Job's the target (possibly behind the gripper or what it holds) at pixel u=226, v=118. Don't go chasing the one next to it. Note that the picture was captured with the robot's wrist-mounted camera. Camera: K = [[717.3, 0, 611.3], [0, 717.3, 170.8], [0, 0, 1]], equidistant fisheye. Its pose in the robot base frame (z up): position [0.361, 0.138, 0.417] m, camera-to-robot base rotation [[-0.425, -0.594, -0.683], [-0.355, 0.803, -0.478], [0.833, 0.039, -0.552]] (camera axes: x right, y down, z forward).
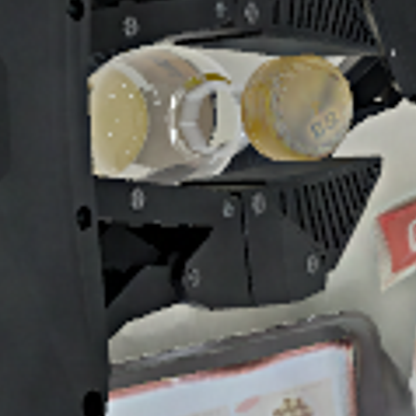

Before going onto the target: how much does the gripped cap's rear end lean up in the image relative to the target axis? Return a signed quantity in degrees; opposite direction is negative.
0
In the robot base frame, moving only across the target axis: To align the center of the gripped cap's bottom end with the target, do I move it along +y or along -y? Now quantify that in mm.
+y, 5 mm
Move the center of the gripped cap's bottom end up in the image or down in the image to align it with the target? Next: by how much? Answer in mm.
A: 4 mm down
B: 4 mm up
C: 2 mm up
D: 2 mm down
D
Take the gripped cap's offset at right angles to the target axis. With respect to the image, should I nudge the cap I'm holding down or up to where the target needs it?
down
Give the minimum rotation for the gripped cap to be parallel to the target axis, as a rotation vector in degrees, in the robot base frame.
[-1, 2, 0]
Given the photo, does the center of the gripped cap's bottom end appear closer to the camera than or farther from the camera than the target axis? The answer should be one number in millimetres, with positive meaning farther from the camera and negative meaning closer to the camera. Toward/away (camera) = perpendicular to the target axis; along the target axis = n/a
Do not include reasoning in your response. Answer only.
+5
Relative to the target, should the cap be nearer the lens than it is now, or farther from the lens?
Nearer
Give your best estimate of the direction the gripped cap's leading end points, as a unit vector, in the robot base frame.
[0.03, 0.02, -1.00]
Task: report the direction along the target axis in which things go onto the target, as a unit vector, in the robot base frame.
[0.00, 0.00, -1.00]
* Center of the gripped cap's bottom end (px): (282, 108)
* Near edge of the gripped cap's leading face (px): (239, 110)
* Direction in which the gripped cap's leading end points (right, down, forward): [-0.85, -0.04, 0.52]
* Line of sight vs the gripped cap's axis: 33°
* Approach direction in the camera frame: [-0.83, -0.04, 0.55]
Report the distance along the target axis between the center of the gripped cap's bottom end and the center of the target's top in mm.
Unclear from this far: probably 18 to 44 mm. A closer look would help.
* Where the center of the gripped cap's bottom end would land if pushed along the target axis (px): (237, 111)
